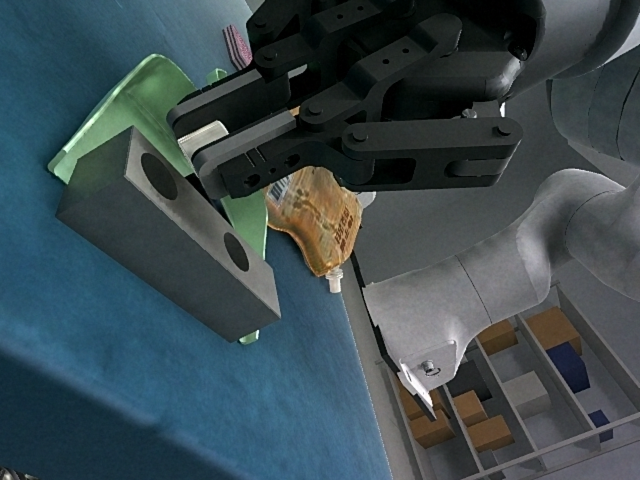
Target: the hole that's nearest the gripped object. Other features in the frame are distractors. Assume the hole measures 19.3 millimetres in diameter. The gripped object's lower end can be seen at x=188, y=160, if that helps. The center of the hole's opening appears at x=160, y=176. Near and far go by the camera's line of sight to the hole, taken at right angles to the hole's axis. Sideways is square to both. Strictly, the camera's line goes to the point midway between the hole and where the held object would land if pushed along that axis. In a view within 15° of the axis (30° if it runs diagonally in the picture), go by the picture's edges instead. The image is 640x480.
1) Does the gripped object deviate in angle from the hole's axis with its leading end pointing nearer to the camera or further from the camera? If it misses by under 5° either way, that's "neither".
Nearer
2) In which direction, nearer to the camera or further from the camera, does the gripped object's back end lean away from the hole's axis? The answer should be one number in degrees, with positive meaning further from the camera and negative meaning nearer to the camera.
23
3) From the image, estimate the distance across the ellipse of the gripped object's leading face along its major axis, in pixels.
46 px
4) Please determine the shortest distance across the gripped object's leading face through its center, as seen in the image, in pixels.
2 px
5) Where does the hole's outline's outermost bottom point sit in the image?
x=175, y=199
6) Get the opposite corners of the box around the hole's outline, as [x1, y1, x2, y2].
[140, 152, 177, 200]
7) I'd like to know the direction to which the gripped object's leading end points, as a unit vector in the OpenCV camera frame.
[-0.84, 0.50, -0.21]
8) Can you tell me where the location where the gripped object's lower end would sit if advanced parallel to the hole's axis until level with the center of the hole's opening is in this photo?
x=161, y=176
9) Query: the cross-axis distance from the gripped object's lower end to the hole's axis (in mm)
0.6 mm
